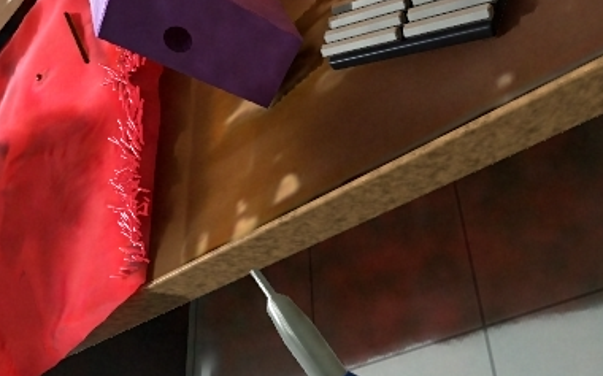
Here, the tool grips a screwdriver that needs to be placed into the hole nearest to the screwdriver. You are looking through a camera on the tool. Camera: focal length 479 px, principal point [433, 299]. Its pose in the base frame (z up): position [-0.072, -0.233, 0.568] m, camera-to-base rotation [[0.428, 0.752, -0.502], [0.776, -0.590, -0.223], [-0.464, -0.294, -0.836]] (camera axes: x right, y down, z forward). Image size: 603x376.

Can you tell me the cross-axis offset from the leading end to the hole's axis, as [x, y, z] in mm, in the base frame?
[0.0, 0.0, -0.5]

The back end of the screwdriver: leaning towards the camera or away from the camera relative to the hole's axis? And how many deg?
34° away

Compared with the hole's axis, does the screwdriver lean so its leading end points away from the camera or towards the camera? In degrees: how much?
34° towards

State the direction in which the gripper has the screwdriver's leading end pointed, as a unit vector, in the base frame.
[-0.79, 0.08, 0.61]

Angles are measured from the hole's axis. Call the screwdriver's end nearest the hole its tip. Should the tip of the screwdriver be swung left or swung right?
It should be swung right.

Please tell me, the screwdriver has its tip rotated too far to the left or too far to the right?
Too far to the left.
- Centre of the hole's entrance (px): [178, 39]
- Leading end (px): [253, 269]
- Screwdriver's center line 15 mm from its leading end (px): [298, 332]
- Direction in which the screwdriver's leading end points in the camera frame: [-0.55, -0.82, -0.13]
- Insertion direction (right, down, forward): [-0.43, -0.75, 0.50]
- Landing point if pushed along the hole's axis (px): [176, 38]
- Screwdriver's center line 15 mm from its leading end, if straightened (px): [273, 330]
